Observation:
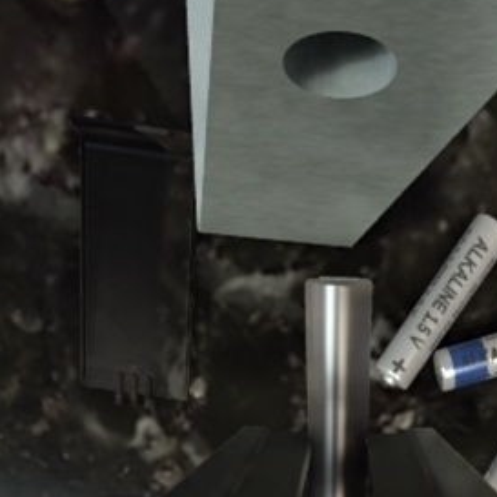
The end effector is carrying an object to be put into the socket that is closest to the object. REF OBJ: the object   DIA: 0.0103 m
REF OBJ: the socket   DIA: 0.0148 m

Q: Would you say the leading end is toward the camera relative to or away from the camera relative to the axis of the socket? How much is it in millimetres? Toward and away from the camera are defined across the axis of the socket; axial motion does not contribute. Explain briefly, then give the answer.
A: Leading end at (338, 277), socket at (340, 67)
Gap along the axis ≈ 22.9 mm
Pushed straight in, it lands at (341, 95)
Its miss has a component of 27.4 px away from the camera
Scale that way ≈ 4.11 px/mm
Offset = 27.4 / 4.11 = 6.7 mm
Answer: 6.7 mm away

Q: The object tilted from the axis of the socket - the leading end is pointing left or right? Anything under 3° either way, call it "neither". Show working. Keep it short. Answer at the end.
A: Leading end at (338, 277)
30 mm back along its center line: (338, 471)
If it were straight, that would be at (335, 478)
The difference has a component of 2.6 px right
At about 5.78 px/mm, that's 2.6 / 5.78 = 0.4 mm
Its back end leans asin(0.4 / 30) = 1° that way, so its leading end points left
Answer: neither

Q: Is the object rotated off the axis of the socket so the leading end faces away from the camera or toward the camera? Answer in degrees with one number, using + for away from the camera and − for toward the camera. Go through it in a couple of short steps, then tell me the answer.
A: If it were straight, the object would be seen about 78° from end-on
It's seen about 90° from end-on
Its back end leans 90 - 78 = 12° away from the camera, so its leading end points toward the camera
Answer: -12
